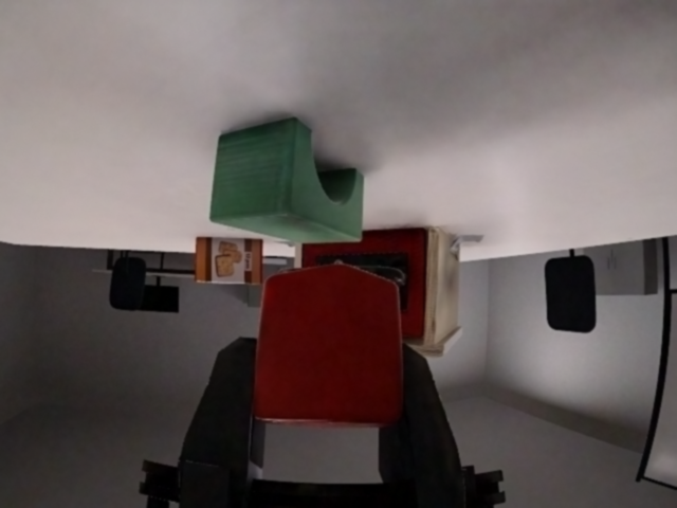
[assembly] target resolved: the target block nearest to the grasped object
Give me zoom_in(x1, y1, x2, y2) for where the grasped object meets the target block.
zoom_in(170, 110, 540, 480)
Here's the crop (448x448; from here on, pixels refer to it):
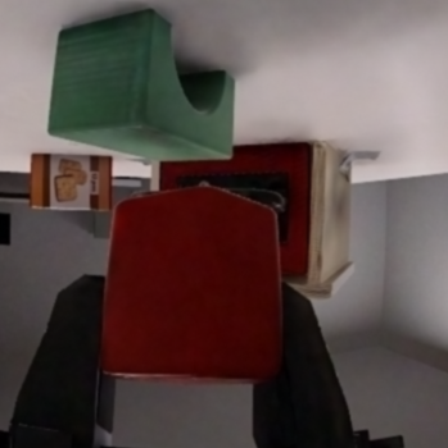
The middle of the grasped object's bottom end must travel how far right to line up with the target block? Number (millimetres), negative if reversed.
-12.2
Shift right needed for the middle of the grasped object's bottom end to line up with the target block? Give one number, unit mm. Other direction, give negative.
-12.2
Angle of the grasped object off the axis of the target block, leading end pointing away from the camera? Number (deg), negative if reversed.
+26
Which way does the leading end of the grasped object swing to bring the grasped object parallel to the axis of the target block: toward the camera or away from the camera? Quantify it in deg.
Toward, 26 degrees
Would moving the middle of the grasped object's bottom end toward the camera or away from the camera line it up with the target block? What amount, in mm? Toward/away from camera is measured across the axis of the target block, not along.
Unclear from this view: somewhere between 11.0 mm away and 22.0 mm away. A closer look or another angle would help.
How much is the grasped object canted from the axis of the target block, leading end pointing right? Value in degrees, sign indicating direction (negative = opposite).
+2
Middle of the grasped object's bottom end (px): [194, 221]
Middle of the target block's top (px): [152, 148]
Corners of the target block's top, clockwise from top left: [45, 135], [142, 126], [233, 159], [158, 162]
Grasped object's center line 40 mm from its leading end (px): [189, 377]
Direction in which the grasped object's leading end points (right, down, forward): [0.02, -0.86, 0.51]
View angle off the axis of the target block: 82 degrees
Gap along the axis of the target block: 21.0 mm
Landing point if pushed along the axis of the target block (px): [196, 142]
